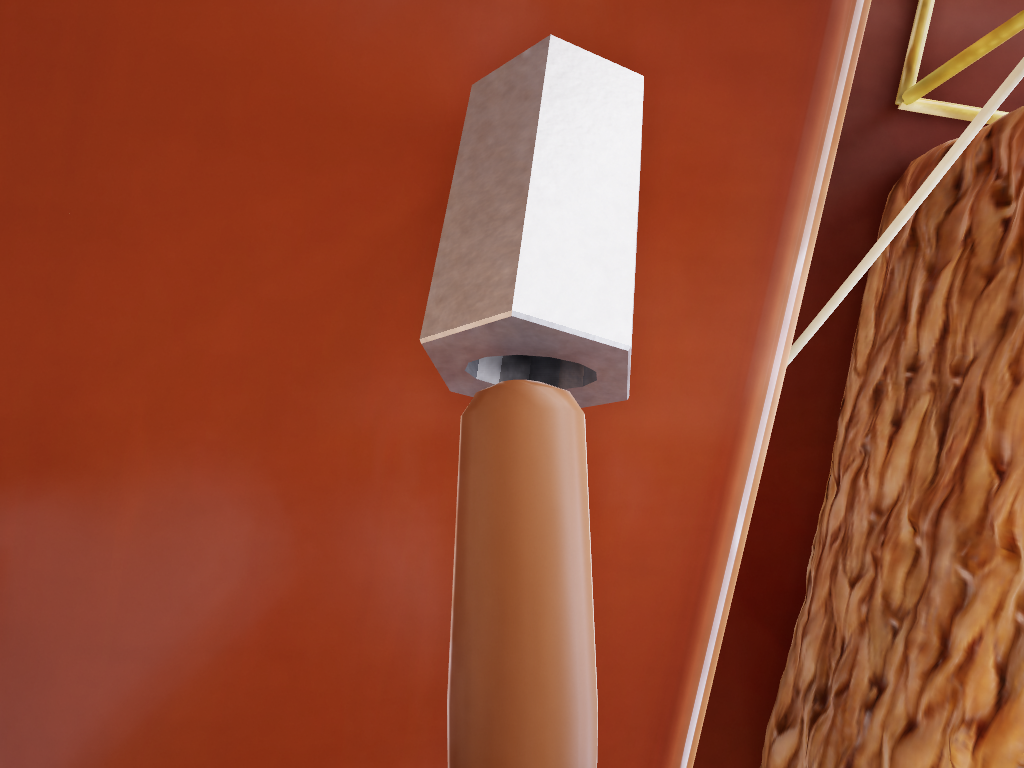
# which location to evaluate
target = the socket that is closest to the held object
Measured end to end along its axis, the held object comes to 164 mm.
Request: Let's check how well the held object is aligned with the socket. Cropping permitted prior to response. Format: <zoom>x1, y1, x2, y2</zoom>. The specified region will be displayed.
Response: <zoom>270, 188, 850, 768</zoom>
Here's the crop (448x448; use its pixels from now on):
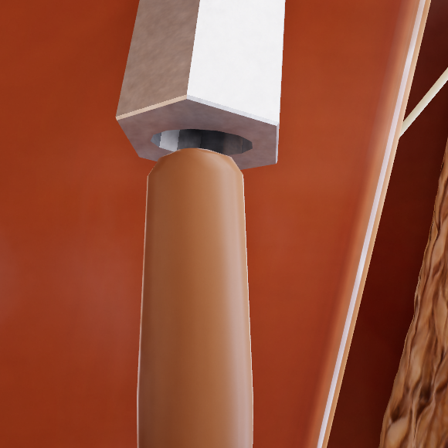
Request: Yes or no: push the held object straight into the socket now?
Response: No. Swing the held object's back end 7 degrees left and 12 degrees to the near side, pivoting on its leading end. Move the held object 0.8 mm right and 3.4 mm to the far side. Then guide it straight in.
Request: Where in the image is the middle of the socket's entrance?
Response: (200, 143)
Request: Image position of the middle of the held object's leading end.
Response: (194, 154)
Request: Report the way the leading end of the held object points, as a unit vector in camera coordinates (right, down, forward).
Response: [0.01, -0.98, 0.20]
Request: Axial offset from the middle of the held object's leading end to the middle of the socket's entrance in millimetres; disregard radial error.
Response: 3.8 mm
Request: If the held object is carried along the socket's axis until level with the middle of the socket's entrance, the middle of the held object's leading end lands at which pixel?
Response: (196, 134)
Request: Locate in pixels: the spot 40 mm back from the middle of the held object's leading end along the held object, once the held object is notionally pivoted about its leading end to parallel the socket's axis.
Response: (161, 413)
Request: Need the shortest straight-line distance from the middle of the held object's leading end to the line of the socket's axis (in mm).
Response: 3.5 mm
